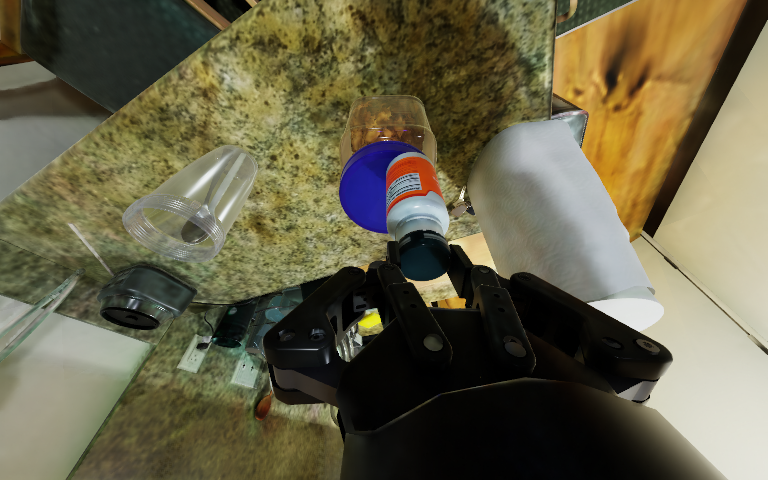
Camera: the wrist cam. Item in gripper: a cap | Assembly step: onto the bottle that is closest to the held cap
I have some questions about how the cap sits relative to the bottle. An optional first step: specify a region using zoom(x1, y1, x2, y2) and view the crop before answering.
zoom(360, 180, 470, 290)
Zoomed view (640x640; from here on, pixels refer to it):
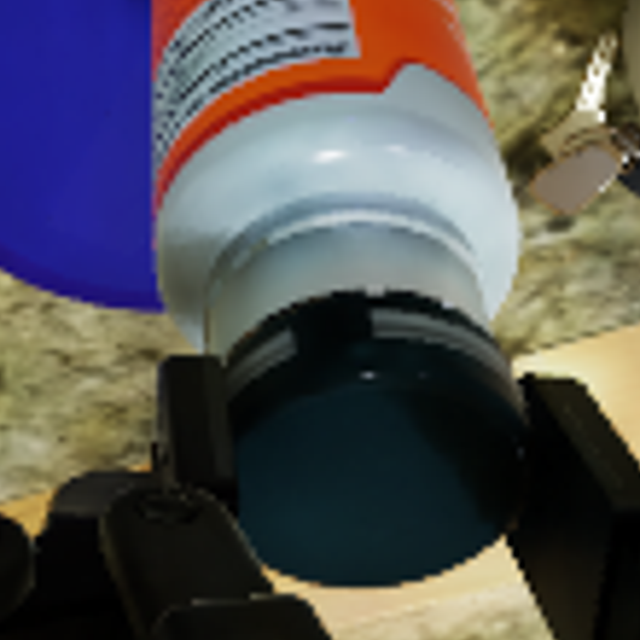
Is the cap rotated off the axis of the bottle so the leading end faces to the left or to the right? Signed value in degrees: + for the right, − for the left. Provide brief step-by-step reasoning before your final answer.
Leading end at [360, 410]
10 mm back along its center line: [369, 468]
If it were straight, that would be at [369, 472]
The difference has a component of 0.1 px to the right
At about 8.4 px/mm, that's 0.1 / 8.4 = 0.0 mm
Its tail end leans asin(0.0 / 10) = 0° that way
Answer: 0
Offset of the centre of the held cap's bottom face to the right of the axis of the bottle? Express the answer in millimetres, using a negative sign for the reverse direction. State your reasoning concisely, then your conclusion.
Leading end at [360, 410], bottle at [355, 392]
Gap along the axis ≈ 2.7 mm
Pushed straight on, it lands at [357, 394]
Its miss has a component of 1.6 px to the right
Scale that way ≈ 7.97 px/mm
Offset = 1.6 / 7.97 = 0.2 mm
Answer: 0.2
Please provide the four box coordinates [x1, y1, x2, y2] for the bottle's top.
[211, 287, 502, 482]
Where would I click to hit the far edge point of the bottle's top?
[369, 480]
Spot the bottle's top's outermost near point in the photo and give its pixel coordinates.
[340, 289]
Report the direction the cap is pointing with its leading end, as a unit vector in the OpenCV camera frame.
[0.01, -0.66, 0.75]
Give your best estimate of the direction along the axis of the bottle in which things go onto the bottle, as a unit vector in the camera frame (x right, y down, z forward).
[0.00, -0.72, 0.70]
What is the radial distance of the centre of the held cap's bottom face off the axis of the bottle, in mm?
0.6 mm
